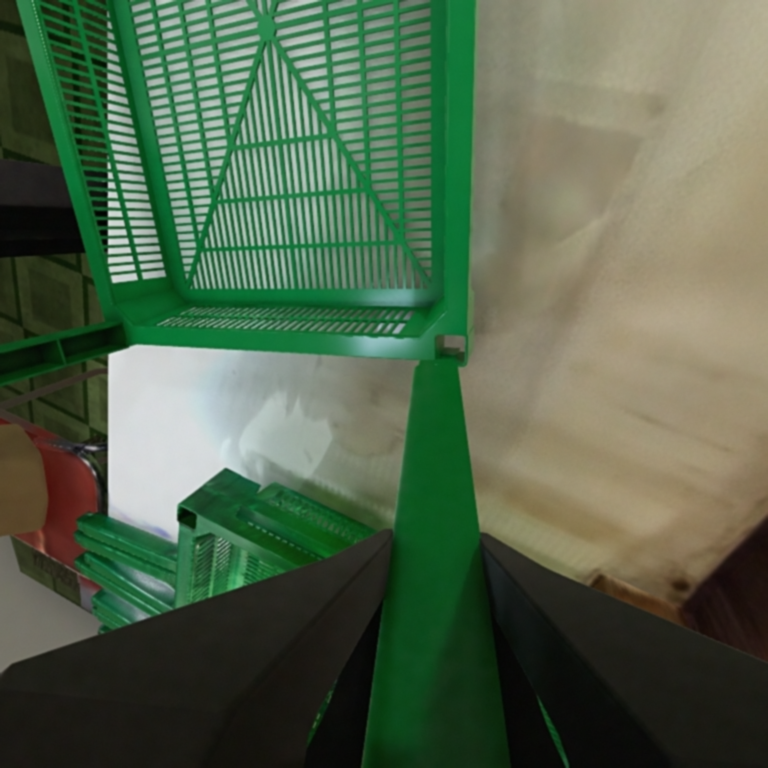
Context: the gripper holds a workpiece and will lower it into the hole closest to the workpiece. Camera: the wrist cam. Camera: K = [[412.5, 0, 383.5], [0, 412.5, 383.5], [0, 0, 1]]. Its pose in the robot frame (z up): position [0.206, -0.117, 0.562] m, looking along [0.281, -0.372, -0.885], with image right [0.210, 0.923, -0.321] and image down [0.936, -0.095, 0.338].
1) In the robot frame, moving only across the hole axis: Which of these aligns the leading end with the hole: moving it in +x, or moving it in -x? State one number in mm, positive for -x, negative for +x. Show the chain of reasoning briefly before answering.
Move right ≈ 0.2 mm, along [0.22, 0.98, 0.00]
Move down in the image ≈ -2.5 mm, along [0.98, -0.22, 0.00]
x: 0.2 × 0.22 + -2.5 × 0.98 = -2.4 mm
So: 2.4
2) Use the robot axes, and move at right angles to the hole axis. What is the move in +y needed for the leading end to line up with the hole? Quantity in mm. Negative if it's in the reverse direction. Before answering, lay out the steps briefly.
Move right ≈ 0.2 mm, along [0.22, 0.98, 0.00]
Move down in the image ≈ -2.5 mm, along [0.98, -0.22, 0.00]
y: 0.2 × 0.98 + -2.5 × -0.22 = 0.7 mm
So: 0.7
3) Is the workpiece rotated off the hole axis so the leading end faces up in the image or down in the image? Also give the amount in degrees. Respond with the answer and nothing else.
up, 3°
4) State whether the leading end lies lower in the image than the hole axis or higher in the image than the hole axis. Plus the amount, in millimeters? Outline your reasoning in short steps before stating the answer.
Leading end at (435, 374), hole at (449, 349)
Gap along the axis ≈ 35.3 mm
Pushed straight in, it lands at (449, 354)
Its miss has a component of 4.4 px down in the image
Scale that way ≈ 1.77 px/mm
Offset = 4.4 / 1.77 = 2.5 mm
So: lower, 2.5 mm
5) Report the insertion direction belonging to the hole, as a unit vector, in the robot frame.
[0.00, 0.00, -1.00]
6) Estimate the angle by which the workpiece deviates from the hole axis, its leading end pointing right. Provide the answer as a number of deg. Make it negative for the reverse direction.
-12
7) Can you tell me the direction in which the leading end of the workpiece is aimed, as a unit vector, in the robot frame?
[-0.09, -0.19, -0.98]
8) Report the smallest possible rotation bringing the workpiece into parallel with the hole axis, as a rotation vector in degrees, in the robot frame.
[11, -5, 0]
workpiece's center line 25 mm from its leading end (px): (435, 397)
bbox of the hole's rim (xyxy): [435, 334, 465, 364]
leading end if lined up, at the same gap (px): (436, 369)
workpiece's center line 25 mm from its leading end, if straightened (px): (423, 394)
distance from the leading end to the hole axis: 2.5 mm
